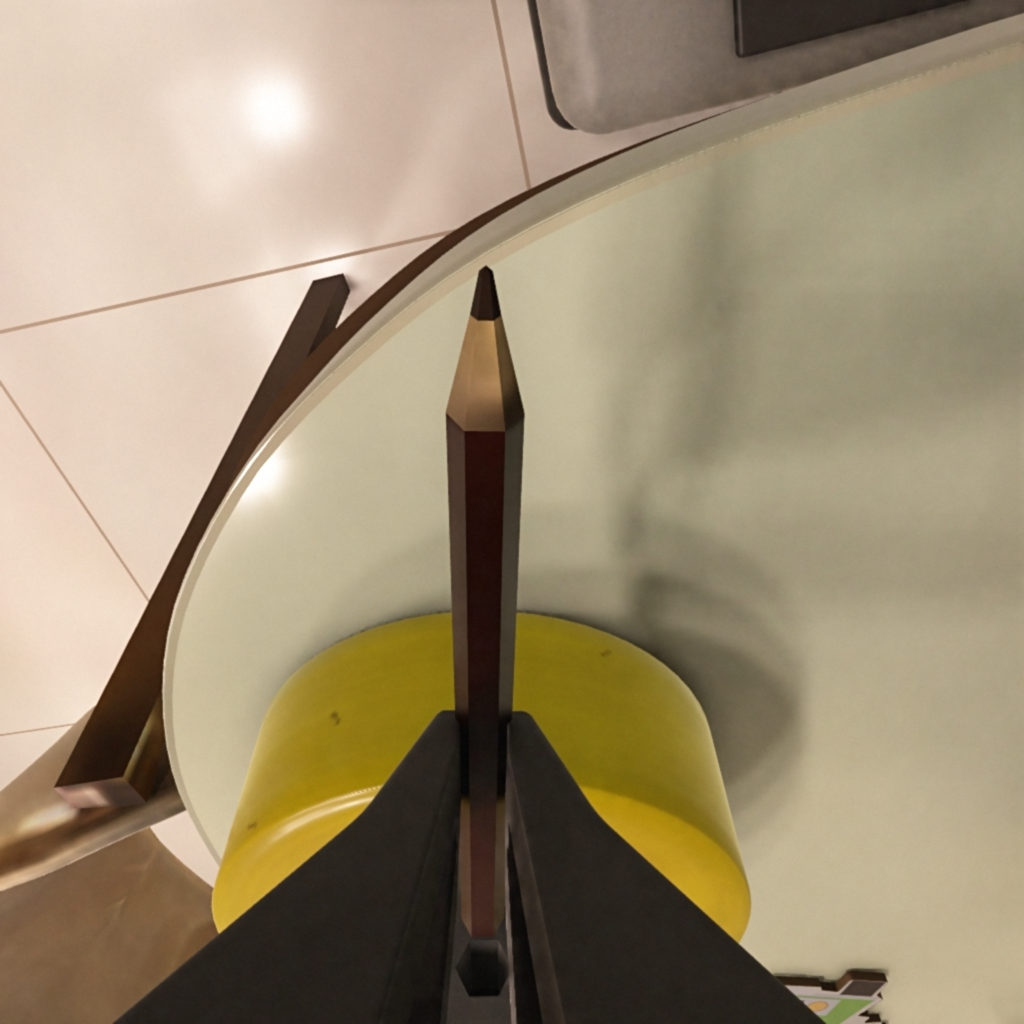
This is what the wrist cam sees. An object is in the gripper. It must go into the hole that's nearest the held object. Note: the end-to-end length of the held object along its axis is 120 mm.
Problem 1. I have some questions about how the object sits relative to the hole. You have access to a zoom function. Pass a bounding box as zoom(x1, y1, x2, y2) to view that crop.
zoom(350, 764, 610, 1024)
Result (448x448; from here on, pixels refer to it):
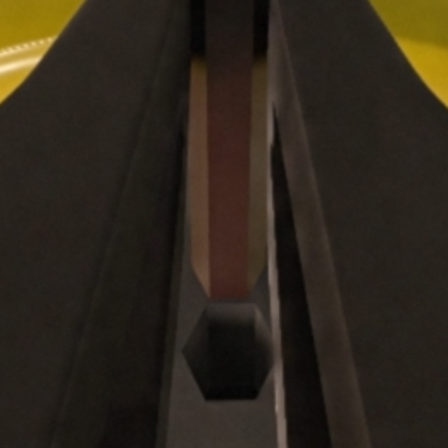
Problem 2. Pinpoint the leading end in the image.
(228, 265)
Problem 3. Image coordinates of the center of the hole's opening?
(230, 350)
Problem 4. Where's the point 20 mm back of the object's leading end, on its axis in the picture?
(229, 168)
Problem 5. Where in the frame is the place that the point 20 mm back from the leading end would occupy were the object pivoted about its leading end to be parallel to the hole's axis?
(226, 164)
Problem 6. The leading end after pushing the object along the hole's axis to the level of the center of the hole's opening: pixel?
(231, 395)
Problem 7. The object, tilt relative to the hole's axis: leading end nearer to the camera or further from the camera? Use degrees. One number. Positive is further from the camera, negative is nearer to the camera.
1
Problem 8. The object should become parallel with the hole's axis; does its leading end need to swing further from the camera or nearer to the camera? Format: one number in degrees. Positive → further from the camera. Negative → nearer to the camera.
-1
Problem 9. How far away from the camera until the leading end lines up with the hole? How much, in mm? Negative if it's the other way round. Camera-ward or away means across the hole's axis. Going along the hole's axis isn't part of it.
5.0
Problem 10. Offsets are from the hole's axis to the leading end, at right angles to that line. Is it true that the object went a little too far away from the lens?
No
